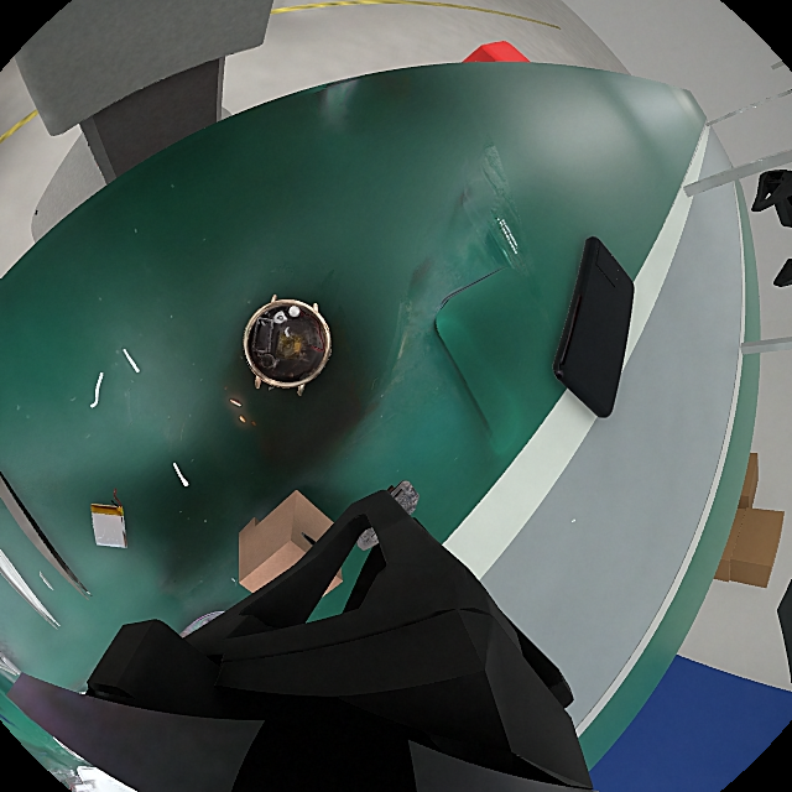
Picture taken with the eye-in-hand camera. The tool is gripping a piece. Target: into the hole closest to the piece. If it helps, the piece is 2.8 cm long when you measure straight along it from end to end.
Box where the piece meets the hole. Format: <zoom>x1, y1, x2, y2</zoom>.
<zoom>240, 470, 460, 690</zoom>
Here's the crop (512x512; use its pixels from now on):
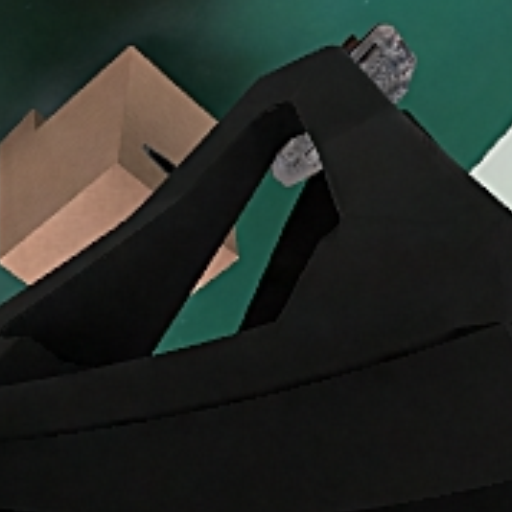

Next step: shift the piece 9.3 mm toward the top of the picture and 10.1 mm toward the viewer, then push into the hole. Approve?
No. That move goes the wrong way. Tilt the piece's rear end 7° toward the bottom of the picture and 11° toward the viewer, pivoting on its leading end. Shift the piece 9.3 mm toward the top of the picture and 10.1 mm away from the viewer. Then push it straight in.

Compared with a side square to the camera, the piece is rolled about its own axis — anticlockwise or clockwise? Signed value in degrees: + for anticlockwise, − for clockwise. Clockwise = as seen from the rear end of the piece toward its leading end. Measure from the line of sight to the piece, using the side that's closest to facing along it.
+30

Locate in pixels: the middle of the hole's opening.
(182, 178)

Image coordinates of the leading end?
(276, 179)

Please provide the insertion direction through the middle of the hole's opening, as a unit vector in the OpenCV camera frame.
[-0.74, 0.67, -0.04]

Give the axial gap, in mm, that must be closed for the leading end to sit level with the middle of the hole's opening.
15.8 mm

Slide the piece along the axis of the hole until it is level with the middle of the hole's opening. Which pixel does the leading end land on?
(200, 239)

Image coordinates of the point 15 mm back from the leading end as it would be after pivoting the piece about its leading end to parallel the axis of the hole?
(352, 116)
